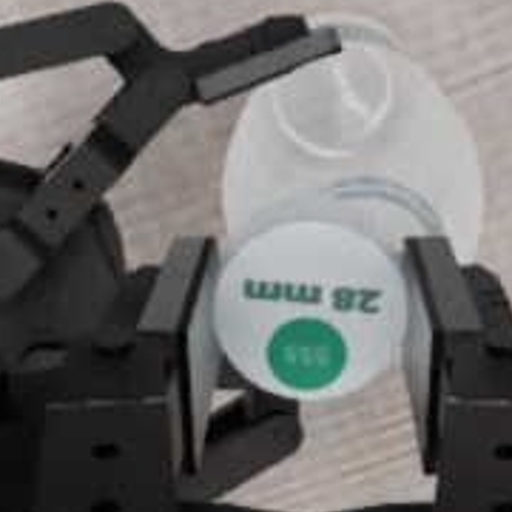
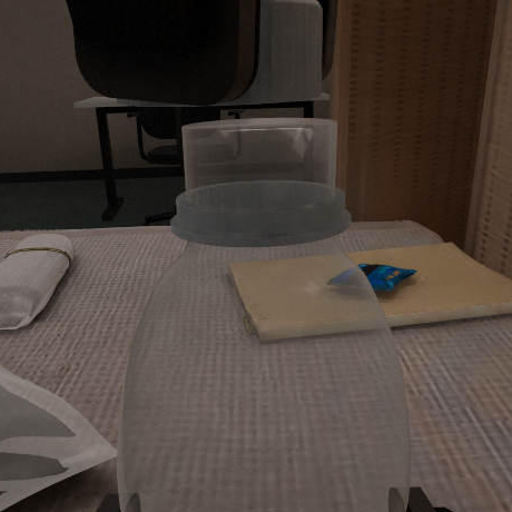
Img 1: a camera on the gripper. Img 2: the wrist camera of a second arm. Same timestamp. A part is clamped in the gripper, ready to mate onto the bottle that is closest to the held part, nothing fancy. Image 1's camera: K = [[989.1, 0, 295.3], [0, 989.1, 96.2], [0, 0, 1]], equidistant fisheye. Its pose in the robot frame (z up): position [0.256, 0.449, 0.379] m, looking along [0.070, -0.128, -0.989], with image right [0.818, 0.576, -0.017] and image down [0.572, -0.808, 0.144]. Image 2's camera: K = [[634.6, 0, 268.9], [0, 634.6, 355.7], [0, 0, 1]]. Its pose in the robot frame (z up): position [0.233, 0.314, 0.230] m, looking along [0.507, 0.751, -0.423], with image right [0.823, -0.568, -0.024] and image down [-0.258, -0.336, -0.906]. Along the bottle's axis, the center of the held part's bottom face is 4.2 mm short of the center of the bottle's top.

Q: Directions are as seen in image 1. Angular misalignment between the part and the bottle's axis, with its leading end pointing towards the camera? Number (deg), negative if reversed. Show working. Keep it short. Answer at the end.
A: Leading end at [310, 284]
10 mm back along its center line: [310, 305]
If it were straight, that would be at [310, 305]
The difference has a component of 0.3 px towards the camera
At about 6.02 px/mm, that's 0.3 / 6.02 = 0.0 mm
Its rear end leans asin(0.0 / 10) = 0° that way
Answer: 0

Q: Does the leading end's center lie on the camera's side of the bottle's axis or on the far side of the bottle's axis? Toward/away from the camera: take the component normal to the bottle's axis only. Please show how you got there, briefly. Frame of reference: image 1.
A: Image 1: leading end at [310, 284], bottle at [368, 290]
Image 2: leading end at [220, 100], bottle at [259, 123]
Let g be the gap along the axis, d the offset away from image 1's camera, and s the offset to the right in image 1
s ≈ -9.5 mm
In image 1 it looks -2.6 mm out along the axis: 0.34 g + 0.94 d + 0.08 s = -2.6
In image 2 it looks 3.5 mm out along the axis: 1.0 g - 0.02 d + 0.08 s = 3.5
Solving: g = 4.2 mm, d = -3.5 mm
Answer: Camera's side

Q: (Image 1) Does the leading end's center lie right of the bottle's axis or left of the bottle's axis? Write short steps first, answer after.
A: Leading end at [310, 284], bottle at [368, 290]
Gap along the axis ≈ 4.2 mm
Pushed straight on, it lands at [310, 276]
Its miss has a component of 56.5 px left
Scale that way ≈ 5.93 px/mm
Offset = 56.5 / 5.93 = 9.5 mm
Answer: Left

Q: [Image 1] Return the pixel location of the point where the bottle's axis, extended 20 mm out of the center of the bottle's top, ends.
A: [375, 335]

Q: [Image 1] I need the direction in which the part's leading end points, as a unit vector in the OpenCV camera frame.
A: [0.01, -0.14, 0.99]

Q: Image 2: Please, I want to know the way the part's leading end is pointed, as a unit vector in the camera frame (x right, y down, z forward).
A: [0.03, 0.91, 0.42]

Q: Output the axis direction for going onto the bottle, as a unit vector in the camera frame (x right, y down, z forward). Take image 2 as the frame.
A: [0.02, 0.91, 0.42]

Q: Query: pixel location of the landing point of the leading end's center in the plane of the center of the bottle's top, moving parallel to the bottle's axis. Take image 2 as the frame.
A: [221, 128]
